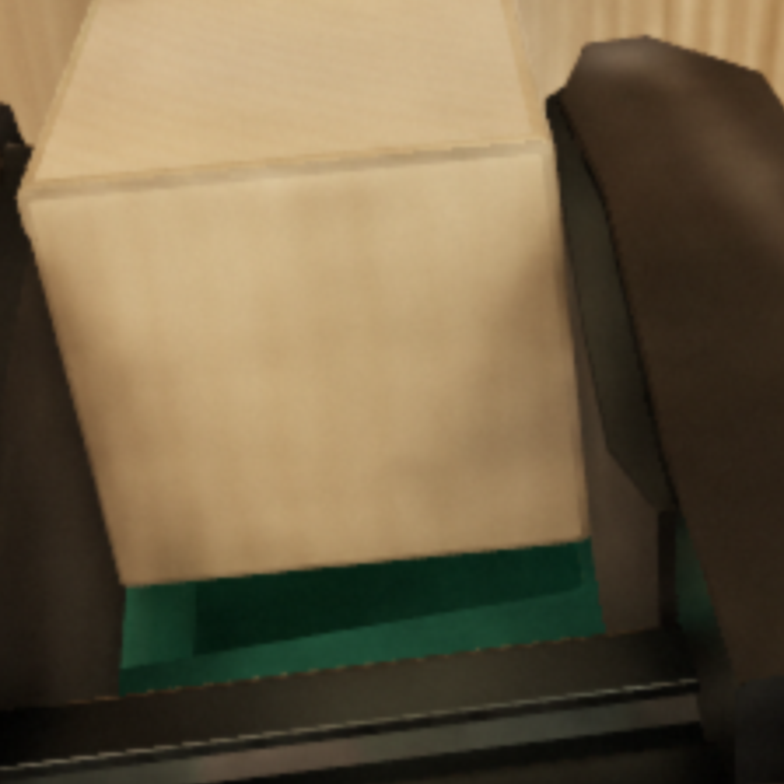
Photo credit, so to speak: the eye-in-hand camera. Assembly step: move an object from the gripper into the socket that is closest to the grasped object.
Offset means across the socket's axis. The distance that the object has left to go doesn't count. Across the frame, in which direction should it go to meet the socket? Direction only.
left
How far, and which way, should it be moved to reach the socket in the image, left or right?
1.7 mm left
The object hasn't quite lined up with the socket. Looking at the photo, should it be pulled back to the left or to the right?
It should be pulled back to the left.
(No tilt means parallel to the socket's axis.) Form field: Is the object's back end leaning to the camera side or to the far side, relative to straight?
The back end leans 5.9° to the far side.
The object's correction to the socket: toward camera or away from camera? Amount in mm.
Away from camera, 1.7 mm.
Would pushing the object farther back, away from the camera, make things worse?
No
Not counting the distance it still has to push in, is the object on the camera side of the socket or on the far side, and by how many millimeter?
On the camera side, 1.7 mm.
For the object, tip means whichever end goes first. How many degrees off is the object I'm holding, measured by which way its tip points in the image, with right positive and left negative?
-5.6°
